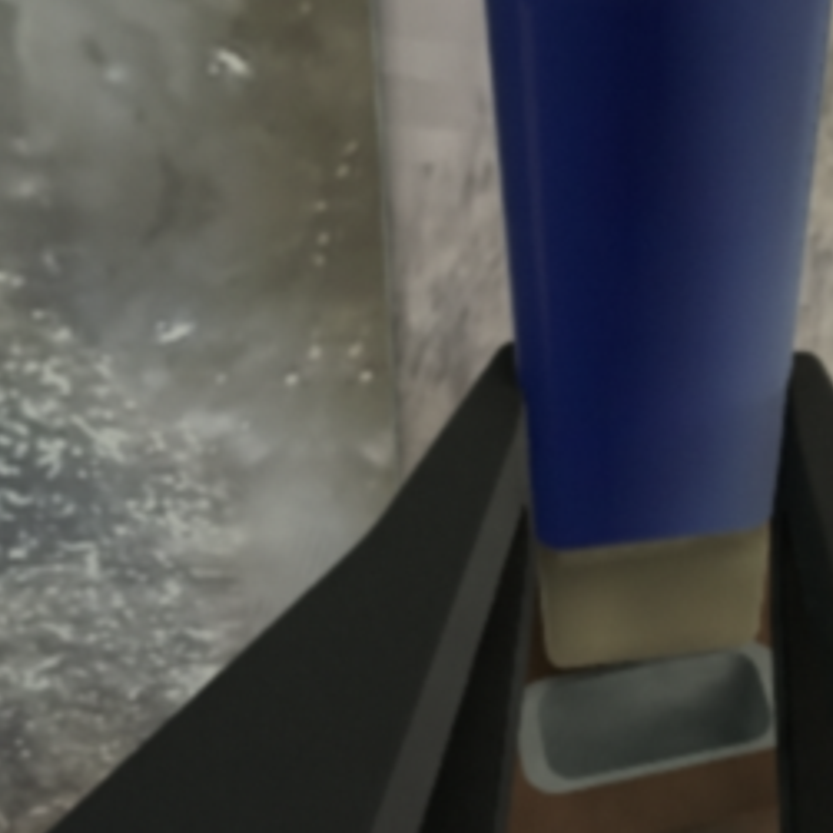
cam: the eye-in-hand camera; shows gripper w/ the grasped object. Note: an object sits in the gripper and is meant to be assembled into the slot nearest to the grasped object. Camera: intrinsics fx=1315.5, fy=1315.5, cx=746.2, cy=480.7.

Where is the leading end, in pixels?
(649, 623)
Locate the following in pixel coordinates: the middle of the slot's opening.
(654, 712)
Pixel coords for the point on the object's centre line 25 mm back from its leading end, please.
(654, 467)
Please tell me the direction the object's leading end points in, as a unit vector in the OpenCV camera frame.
[-0.07, 0.69, 0.72]
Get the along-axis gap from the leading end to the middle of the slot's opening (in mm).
5.6
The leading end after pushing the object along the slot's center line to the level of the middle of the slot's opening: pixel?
(648, 653)
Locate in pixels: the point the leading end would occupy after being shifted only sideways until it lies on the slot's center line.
(655, 683)
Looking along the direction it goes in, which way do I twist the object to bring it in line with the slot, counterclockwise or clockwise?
Twist it 4° counterclockwise.
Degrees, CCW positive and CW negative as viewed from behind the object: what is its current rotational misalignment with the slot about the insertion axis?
-4°
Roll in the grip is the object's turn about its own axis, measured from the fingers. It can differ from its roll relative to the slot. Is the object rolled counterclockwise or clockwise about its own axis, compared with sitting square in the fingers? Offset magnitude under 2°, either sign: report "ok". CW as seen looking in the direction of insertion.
counterclockwise
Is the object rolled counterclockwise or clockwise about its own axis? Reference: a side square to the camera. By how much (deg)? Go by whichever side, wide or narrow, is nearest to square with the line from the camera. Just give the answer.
11° counterclockwise
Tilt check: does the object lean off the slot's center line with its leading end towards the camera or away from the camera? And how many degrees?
1° towards
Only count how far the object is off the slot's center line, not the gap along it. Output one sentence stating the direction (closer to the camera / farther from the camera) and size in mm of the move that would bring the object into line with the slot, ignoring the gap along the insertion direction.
Move it 7.8 mm closer to the camera.
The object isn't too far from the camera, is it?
Yes, it is.
